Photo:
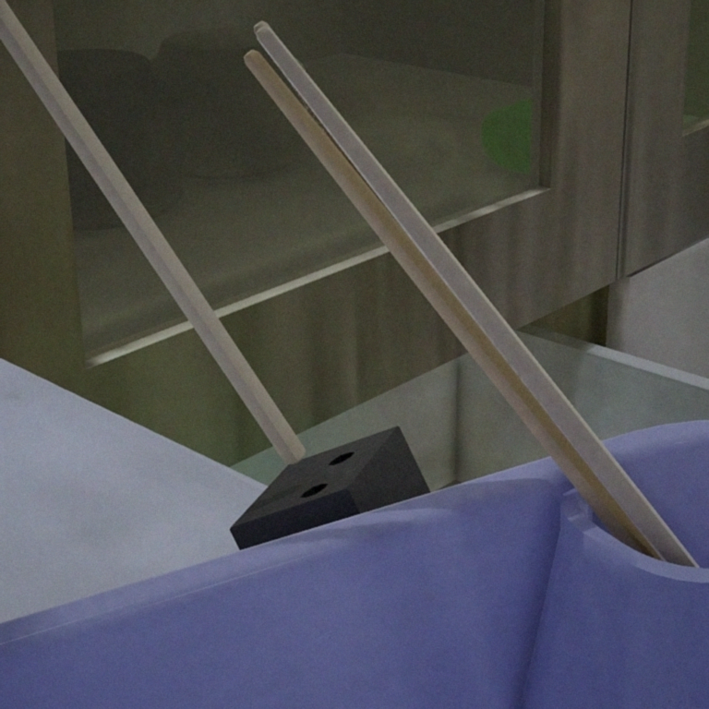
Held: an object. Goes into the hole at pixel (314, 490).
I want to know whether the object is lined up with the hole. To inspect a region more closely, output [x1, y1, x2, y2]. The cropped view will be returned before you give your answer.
[250, 360, 400, 510]
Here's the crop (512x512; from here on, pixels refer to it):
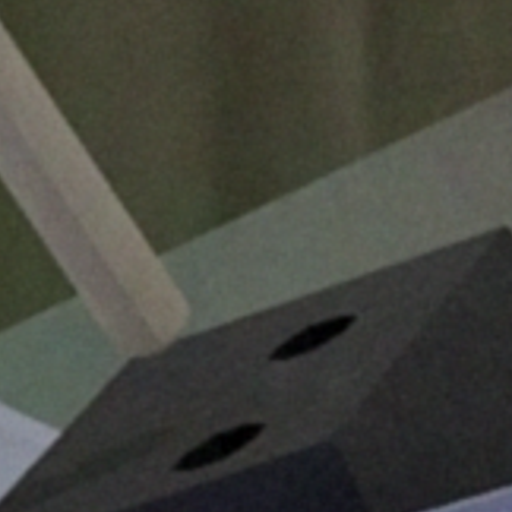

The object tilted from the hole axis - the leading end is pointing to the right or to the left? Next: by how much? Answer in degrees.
7° right

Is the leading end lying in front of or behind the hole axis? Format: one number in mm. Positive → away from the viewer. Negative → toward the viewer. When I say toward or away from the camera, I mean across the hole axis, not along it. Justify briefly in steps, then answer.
Leading end at [159, 337], hole at [219, 446]
Gap along the axis ≈ 7.3 mm
Pushed straight in, it lands at [201, 421]
Its miss has a component of 30.3 px away from the viewer
Scale that way ≈ 3.19 px/mm
Offset = 30.3 / 3.19 = 9.5 mm
Answer: 9.5

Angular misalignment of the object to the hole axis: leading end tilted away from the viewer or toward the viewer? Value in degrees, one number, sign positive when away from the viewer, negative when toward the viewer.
10
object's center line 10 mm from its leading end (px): [91, 235]
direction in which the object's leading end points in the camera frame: [0.50, 0.79, 0.35]
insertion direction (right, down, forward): [0.43, 0.89, 0.18]
